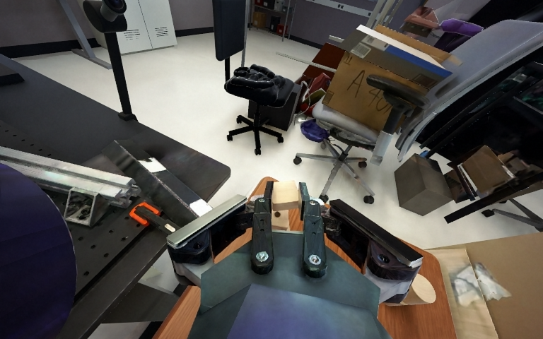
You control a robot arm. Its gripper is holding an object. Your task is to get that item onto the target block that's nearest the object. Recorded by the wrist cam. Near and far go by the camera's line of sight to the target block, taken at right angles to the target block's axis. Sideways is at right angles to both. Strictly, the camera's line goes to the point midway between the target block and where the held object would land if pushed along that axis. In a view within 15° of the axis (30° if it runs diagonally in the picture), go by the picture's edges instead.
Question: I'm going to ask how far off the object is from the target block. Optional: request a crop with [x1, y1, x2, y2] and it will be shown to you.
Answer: [240, 160, 340, 260]
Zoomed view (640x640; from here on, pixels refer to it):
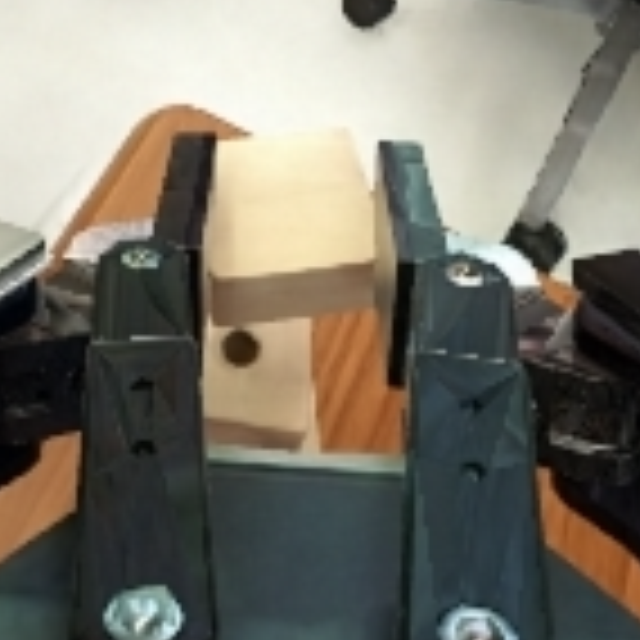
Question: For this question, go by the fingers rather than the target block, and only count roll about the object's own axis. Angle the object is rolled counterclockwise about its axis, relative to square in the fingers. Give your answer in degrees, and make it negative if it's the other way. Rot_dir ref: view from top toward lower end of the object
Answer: 12
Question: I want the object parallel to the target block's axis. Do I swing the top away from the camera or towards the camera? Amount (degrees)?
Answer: 0°
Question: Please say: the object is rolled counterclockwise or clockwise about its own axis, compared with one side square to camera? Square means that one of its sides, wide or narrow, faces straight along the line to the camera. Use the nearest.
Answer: Counterclockwise
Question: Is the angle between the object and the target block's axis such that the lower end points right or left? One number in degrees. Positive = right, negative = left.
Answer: 11
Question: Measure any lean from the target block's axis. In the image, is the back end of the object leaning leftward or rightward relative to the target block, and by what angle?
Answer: Leftward, 11°
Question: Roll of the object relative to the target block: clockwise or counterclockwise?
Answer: Counterclockwise
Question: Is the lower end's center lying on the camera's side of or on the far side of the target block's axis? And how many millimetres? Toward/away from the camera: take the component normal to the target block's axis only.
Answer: 1.5 mm to the far side
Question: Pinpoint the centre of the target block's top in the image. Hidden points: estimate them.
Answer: (241, 347)
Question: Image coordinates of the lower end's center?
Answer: (280, 249)
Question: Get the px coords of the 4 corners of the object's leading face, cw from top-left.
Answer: (186, 195), (343, 175), (384, 309), (209, 332)
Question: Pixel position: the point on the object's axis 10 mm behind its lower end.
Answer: (282, 214)
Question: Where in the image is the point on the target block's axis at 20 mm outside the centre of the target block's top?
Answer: (261, 298)
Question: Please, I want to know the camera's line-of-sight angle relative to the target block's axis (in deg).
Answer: 29
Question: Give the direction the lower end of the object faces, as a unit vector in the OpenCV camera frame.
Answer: [0.02, 0.72, 0.70]
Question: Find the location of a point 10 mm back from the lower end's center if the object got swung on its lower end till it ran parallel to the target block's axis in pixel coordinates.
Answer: (294, 218)
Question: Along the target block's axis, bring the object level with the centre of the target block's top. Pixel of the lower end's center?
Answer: (242, 340)
